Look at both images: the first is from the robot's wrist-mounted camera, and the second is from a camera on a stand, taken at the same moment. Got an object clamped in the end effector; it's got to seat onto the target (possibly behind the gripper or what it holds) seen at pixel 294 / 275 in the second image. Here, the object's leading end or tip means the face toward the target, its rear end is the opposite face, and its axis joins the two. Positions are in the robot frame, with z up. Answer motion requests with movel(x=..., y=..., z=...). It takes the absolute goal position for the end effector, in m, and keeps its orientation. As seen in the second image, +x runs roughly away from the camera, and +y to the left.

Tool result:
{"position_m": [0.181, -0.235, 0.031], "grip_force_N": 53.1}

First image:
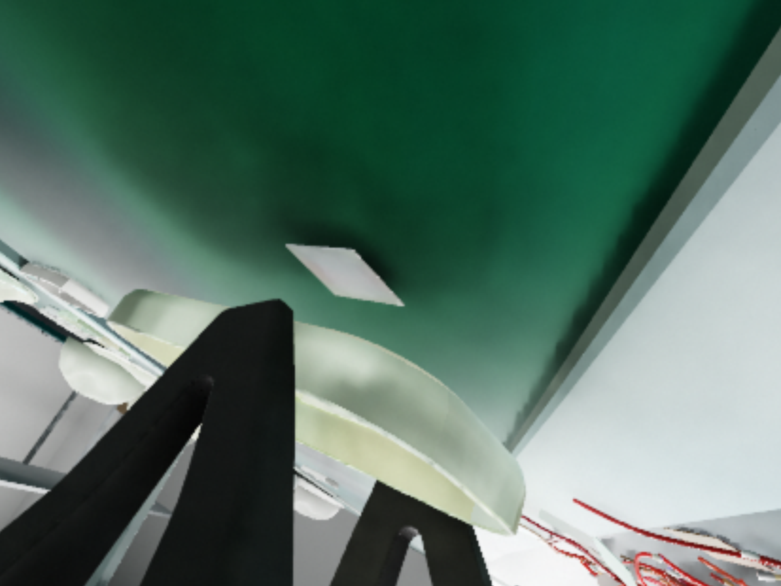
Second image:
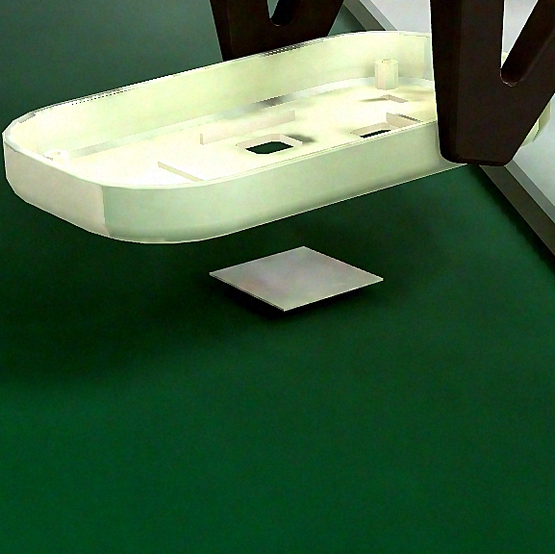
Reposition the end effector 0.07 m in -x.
movel(x=0.111, y=-0.235, z=0.031)
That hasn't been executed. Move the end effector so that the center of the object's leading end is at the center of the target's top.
movel(x=0.184, y=-0.236, z=0.008)
